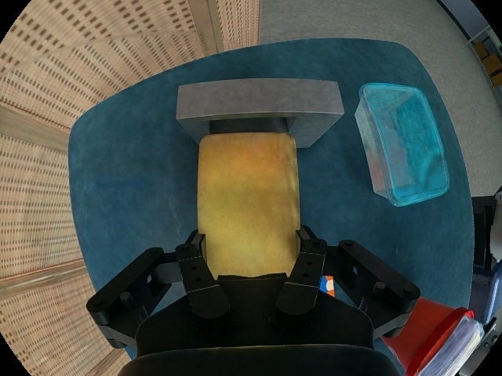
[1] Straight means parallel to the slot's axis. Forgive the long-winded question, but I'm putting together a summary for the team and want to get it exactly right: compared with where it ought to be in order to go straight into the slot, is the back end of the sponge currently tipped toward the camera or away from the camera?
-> Toward

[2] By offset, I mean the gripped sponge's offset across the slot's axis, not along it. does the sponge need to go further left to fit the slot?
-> no
